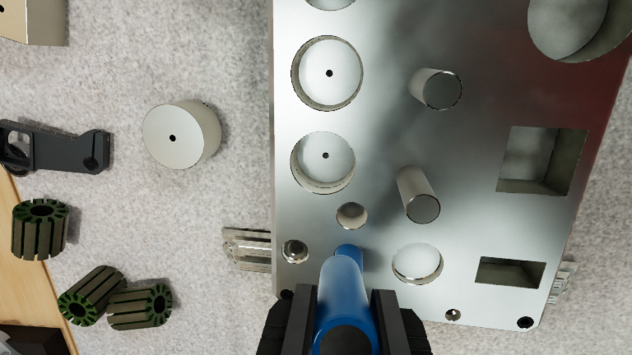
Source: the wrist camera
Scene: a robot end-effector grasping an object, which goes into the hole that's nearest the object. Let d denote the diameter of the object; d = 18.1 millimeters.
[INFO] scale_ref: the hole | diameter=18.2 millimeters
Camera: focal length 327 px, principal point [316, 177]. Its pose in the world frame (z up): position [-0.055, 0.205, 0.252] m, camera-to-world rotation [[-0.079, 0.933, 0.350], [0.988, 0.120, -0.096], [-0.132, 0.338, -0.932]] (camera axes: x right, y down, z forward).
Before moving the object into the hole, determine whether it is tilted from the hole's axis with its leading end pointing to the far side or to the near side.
Far side
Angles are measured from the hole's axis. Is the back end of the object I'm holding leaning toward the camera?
Yes.
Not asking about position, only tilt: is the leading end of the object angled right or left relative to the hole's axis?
Left
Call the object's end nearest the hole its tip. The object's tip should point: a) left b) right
b
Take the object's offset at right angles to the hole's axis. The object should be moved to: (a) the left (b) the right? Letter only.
b
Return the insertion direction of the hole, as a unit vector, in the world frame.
[0.00, 0.00, -1.00]
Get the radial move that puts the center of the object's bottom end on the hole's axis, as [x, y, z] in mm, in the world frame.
[-0.1, 3.3, 0.0]
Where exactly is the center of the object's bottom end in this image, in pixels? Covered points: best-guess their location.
[340, 273]
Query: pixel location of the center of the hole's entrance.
[351, 216]
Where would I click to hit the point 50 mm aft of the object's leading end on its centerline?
[343, 326]
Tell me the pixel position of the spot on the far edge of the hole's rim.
[350, 229]
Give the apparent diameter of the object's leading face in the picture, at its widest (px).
40 px
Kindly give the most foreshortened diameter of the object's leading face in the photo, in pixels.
39 px
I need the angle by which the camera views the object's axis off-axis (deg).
17.7°
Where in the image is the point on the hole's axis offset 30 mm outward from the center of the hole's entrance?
[349, 240]
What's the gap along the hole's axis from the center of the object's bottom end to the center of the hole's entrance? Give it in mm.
59.8 mm
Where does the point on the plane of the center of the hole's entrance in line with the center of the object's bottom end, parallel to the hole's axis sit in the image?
[346, 215]
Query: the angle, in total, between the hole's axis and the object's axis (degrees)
19.1°
